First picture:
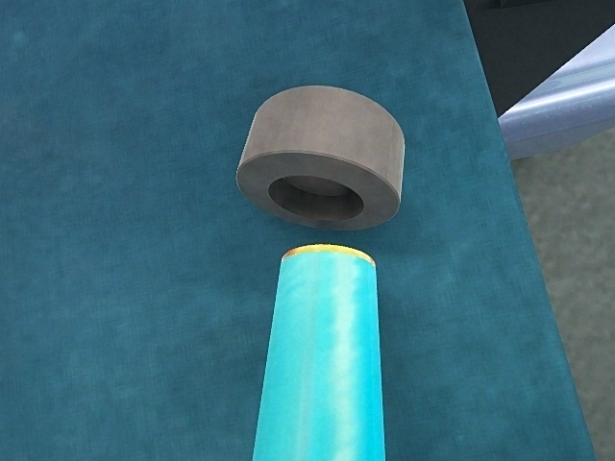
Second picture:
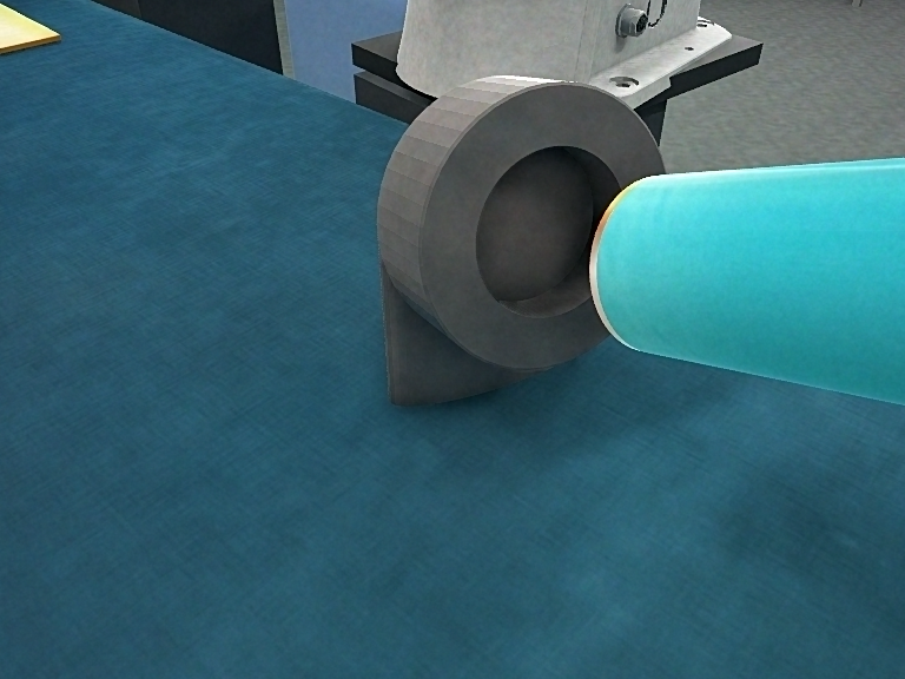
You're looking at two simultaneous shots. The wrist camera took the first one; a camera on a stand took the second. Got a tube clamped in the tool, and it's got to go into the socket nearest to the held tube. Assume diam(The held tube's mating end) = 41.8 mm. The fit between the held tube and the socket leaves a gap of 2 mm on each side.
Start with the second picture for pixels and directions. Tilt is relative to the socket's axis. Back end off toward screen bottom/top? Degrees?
Toward screen top, 12°
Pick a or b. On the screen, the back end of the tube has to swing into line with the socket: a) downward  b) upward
a
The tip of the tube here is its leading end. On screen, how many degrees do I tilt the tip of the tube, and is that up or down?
12°, up
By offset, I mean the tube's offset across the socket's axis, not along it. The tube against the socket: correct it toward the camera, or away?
toward the camera
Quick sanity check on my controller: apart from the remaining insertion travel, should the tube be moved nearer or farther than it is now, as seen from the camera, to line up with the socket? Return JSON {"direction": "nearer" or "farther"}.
{"direction": "nearer"}
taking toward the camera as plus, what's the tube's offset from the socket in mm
-10.9 mm
